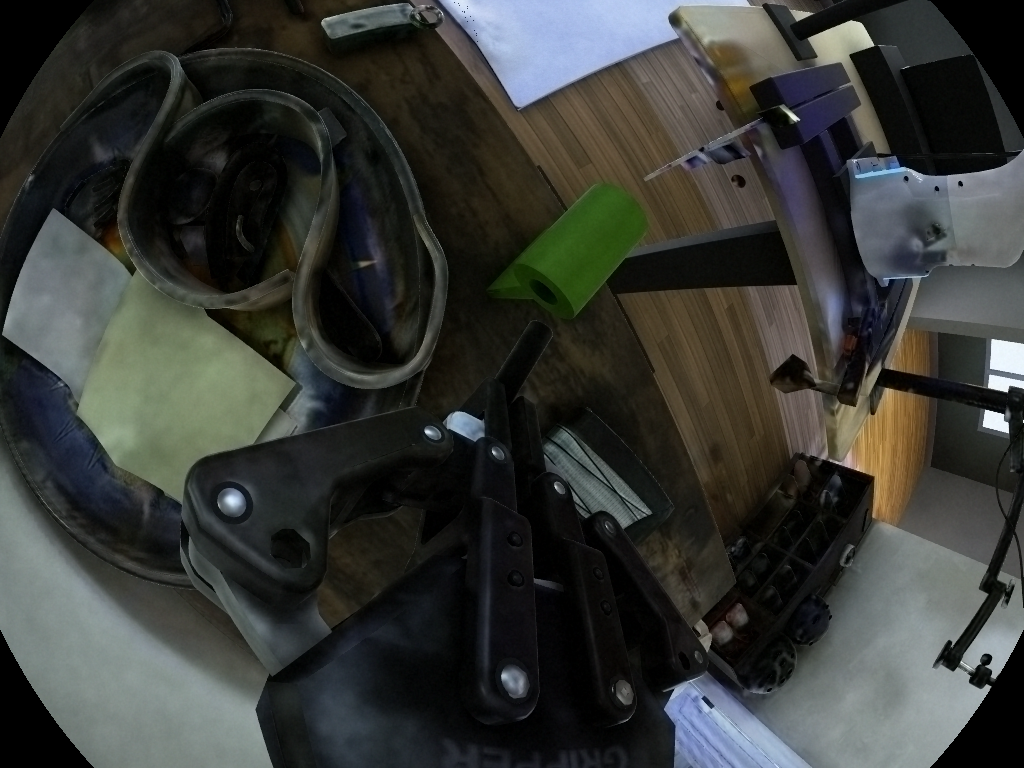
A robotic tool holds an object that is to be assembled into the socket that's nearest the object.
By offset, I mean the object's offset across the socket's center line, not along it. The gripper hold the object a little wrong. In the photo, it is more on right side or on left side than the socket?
Right side
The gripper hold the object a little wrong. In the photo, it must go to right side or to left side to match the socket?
Left side
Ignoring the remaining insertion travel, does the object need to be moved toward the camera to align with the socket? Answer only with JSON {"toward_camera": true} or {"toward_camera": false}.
{"toward_camera": false}
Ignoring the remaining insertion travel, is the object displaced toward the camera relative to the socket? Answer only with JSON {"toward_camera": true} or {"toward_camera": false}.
{"toward_camera": true}
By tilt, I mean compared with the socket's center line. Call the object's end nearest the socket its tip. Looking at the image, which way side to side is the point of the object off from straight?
Left
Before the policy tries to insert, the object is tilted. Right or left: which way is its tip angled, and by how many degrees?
Left, 9 degrees
